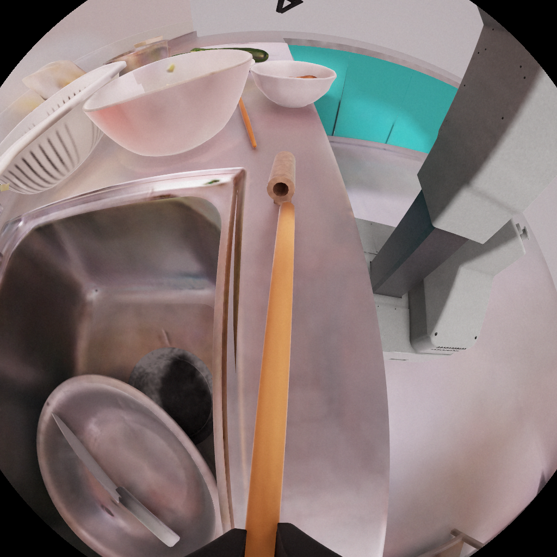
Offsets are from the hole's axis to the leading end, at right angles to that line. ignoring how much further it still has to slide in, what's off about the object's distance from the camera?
it's too far
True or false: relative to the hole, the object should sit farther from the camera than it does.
False
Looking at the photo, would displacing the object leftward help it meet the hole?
Yes
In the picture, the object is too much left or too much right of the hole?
Too much right
